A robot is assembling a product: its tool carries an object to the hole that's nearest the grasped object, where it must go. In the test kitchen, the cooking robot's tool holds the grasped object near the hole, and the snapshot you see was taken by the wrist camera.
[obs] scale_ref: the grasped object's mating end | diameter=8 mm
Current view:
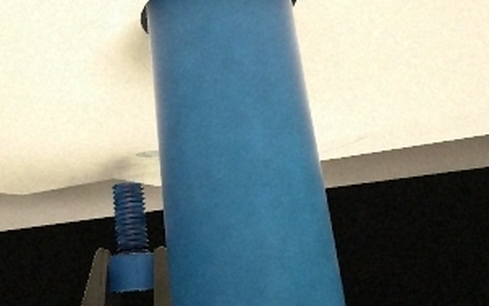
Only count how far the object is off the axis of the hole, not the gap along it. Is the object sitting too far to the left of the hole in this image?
Yes

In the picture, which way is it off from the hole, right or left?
left

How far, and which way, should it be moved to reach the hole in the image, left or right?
7.0 mm right

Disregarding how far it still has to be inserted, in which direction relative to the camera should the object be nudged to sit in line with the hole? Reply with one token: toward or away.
away
